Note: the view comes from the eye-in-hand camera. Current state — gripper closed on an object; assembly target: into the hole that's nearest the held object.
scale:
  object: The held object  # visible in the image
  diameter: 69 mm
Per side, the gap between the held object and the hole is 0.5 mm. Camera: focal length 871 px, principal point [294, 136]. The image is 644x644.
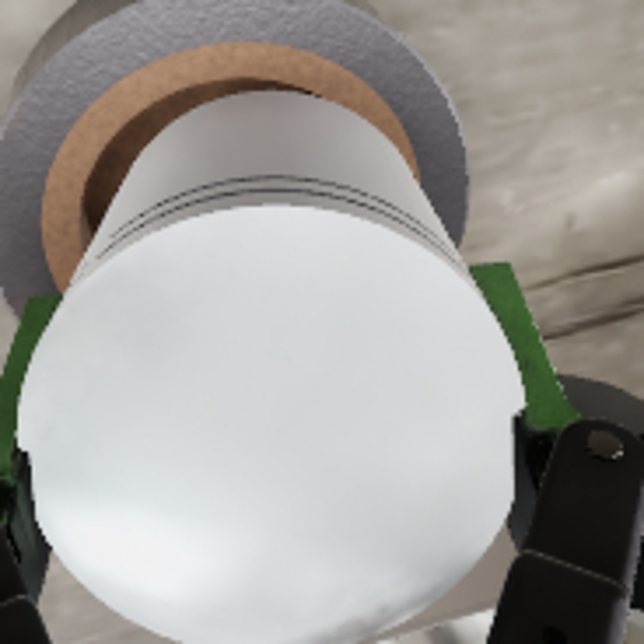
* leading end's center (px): [270, 246]
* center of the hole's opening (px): [238, 223]
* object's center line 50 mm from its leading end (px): [273, 360]
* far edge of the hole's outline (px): [270, 342]
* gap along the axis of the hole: 10 mm
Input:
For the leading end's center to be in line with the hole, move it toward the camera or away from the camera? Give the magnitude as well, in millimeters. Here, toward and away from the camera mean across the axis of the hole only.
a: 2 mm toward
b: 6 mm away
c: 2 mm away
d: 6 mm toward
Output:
a
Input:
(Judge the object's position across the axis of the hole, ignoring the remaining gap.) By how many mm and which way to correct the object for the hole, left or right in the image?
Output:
6 mm left
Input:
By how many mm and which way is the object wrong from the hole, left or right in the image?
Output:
6 mm right
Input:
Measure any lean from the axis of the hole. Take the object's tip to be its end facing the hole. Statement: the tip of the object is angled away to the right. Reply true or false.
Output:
true
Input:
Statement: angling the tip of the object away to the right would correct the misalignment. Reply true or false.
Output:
false
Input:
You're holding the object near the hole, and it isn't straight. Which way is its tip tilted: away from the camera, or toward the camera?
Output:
away
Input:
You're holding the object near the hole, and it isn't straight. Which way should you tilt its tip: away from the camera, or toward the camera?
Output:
toward
